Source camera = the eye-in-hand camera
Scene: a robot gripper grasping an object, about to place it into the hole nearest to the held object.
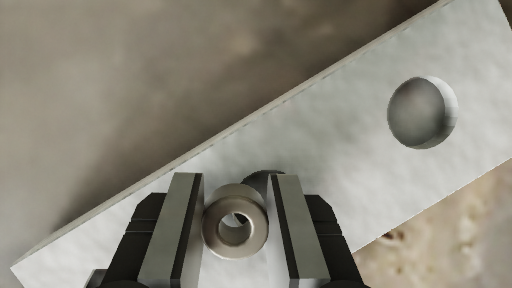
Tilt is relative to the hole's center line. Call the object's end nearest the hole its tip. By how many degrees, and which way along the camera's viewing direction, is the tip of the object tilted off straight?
4.3° toward the camera

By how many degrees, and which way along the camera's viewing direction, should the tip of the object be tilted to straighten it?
4.3° away from the camera

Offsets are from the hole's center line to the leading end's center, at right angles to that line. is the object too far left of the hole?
yes

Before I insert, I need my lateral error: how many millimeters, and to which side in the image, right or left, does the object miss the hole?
9.2 mm, left
